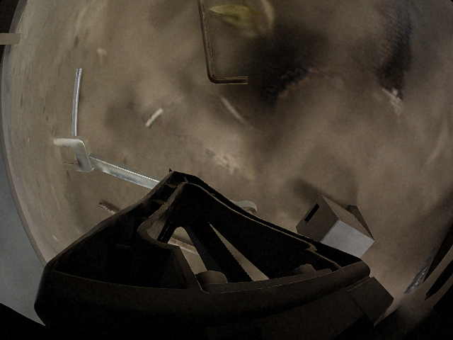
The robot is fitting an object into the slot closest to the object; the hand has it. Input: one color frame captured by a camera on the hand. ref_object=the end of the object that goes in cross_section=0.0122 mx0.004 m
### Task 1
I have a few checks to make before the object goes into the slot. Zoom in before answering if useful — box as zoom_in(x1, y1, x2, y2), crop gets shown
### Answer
zoom_in(230, 180, 340, 290)
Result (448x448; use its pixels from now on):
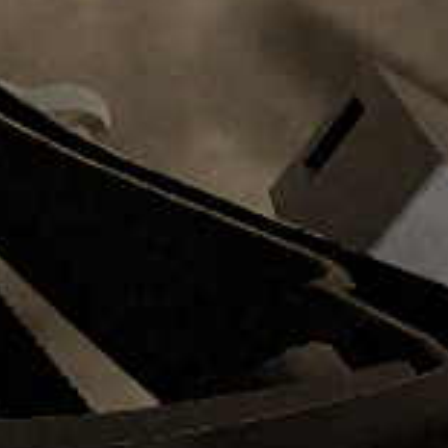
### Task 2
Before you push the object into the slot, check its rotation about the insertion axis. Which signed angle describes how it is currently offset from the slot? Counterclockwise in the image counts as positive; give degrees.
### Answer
-15°
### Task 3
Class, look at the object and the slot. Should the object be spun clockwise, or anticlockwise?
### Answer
anticlockwise
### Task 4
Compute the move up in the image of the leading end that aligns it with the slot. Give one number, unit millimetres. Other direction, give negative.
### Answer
14.8
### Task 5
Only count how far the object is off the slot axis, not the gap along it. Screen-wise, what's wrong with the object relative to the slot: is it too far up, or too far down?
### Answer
It's too far down on the screen.
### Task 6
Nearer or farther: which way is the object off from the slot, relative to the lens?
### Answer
Nearer
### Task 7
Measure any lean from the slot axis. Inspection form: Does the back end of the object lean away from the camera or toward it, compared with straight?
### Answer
The back end leans 14° toward the camera.
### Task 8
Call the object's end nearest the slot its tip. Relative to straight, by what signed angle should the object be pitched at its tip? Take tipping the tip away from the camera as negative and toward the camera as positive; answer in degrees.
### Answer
+14°
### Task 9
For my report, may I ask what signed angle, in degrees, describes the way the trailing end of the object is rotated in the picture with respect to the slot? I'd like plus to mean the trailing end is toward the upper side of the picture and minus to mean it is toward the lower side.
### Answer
-10°
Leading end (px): (102, 140)
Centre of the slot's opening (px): (333, 137)
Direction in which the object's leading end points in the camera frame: [0.91, 0.32, 0.28]
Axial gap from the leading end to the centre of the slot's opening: 32.0 mm
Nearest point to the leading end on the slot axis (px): (149, 36)
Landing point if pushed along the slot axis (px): (295, 236)
